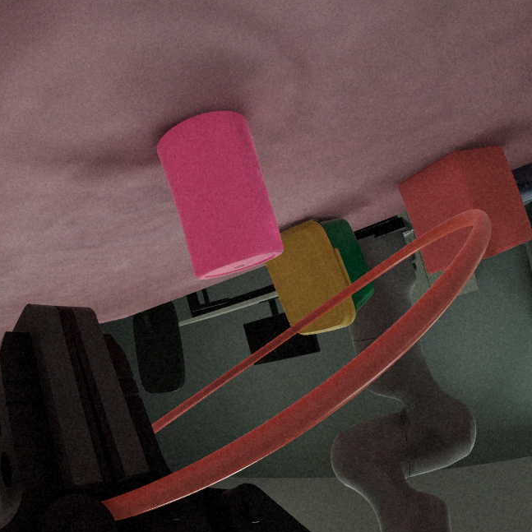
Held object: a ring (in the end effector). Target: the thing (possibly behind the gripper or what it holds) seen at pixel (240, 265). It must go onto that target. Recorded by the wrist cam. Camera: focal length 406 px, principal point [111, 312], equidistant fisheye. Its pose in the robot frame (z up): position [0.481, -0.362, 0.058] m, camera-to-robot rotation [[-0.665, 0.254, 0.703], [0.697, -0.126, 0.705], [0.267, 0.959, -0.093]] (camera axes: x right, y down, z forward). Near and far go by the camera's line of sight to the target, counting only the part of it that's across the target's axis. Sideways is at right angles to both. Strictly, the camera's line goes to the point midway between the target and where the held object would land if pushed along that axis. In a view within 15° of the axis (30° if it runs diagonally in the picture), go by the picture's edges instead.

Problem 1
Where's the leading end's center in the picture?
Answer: [268, 359]
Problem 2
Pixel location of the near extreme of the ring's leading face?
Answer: [277, 419]
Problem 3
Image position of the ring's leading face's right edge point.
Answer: [444, 219]
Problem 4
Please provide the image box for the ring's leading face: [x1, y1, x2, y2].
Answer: [52, 207, 482, 512]
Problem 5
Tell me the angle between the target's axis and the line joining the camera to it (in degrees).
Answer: 83.5
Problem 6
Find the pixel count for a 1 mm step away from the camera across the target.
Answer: 0.4
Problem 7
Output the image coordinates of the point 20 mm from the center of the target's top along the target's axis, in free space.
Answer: [259, 331]
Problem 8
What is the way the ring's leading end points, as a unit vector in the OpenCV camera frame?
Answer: [-0.53, -0.82, 0.22]
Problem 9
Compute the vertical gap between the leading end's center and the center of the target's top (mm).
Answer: 28.8
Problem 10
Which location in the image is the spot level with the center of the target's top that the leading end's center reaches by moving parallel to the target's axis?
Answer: [240, 265]
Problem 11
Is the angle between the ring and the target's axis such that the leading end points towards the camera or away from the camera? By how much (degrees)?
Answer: 1.7° away
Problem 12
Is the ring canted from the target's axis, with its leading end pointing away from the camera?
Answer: yes
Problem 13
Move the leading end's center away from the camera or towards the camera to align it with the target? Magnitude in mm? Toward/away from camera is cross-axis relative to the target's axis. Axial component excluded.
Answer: Hard to tell from this view: somewhere between 8.0 mm towards and 4.0 mm away. I'd look again from closer, or from another side.
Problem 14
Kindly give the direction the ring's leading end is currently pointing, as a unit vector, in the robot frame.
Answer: [0.30, -0.11, -0.95]
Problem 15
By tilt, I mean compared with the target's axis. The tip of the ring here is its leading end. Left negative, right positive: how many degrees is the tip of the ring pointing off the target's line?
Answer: -18.9°
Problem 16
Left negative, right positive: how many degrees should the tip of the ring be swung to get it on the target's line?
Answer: 18.9°
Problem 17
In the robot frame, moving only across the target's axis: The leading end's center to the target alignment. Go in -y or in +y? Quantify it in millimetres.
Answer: 0.2 mm -y
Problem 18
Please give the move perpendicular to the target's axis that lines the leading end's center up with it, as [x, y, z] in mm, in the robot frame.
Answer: [0.0, -0.2, 0.0]
